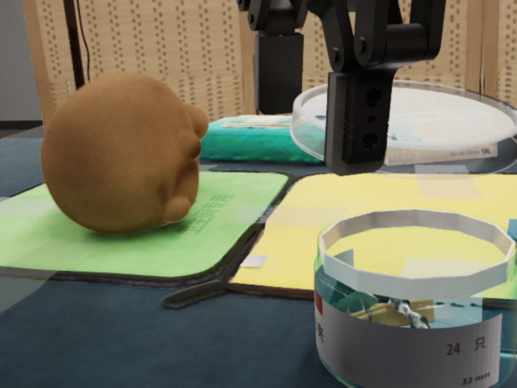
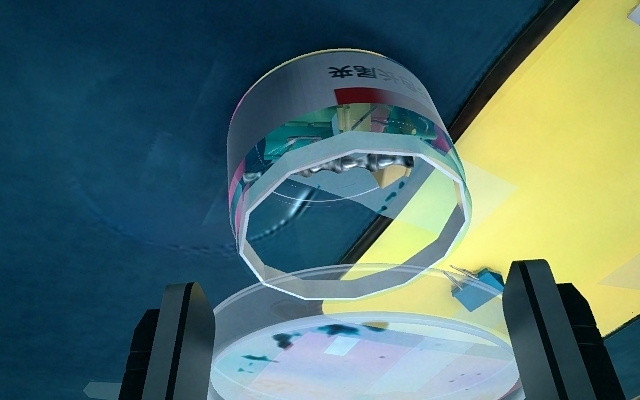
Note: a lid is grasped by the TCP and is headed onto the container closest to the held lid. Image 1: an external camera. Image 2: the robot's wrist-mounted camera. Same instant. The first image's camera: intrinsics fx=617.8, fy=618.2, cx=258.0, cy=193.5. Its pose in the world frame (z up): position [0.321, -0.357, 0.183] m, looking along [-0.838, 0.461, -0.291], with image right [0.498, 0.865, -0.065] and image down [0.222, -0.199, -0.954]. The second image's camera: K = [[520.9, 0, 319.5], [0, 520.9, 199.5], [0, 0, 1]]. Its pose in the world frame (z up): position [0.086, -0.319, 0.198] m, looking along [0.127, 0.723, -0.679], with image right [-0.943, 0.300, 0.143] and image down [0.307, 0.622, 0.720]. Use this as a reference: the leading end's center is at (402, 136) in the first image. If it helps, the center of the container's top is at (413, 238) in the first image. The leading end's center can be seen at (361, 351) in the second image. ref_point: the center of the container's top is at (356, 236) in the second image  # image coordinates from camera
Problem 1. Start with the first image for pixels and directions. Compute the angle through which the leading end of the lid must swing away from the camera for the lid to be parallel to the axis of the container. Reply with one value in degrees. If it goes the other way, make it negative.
-6.3
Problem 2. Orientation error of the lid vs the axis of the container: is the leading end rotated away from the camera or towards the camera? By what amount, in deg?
away, 6.3°
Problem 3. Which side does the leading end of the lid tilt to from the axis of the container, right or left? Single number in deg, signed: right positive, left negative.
-6.3
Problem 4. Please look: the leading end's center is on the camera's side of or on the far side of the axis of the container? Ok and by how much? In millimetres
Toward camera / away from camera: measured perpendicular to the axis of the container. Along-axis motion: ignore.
camera's side, 13.2 mm
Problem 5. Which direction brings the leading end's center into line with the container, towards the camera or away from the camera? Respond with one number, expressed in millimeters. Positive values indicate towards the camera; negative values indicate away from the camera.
-13.2
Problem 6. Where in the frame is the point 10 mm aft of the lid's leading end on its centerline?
(404, 115)
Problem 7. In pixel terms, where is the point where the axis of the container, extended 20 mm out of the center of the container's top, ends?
(413, 200)
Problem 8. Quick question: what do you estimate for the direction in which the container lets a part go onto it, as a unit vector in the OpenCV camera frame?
[0.06, 0.95, 0.29]
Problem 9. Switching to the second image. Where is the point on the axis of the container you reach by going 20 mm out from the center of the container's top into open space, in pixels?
(366, 276)
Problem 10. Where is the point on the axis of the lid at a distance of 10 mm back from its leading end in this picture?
(363, 382)
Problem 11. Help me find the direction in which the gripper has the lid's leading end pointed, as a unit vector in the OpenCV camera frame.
[0.00, -0.76, 0.65]
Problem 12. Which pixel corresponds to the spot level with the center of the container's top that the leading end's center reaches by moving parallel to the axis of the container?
(333, 222)
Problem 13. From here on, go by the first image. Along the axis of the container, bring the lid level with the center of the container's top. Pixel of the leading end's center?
(401, 248)
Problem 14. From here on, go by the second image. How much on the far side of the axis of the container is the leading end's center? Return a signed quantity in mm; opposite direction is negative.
-12.0
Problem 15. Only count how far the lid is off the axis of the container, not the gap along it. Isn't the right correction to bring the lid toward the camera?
No
